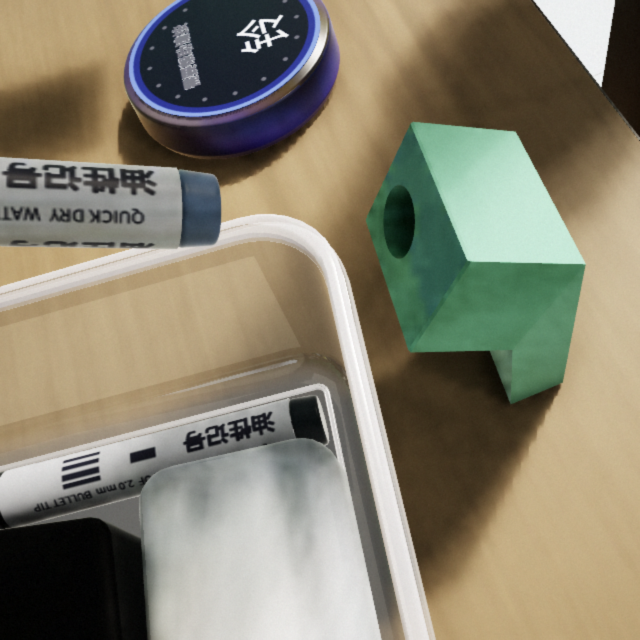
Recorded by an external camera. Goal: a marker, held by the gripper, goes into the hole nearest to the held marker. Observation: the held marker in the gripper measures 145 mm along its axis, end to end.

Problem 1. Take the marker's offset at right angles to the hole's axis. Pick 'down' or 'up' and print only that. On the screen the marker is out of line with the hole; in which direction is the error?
up
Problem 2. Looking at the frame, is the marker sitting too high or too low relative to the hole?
Too high
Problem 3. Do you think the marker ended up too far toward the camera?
Yes
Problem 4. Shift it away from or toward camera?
Away
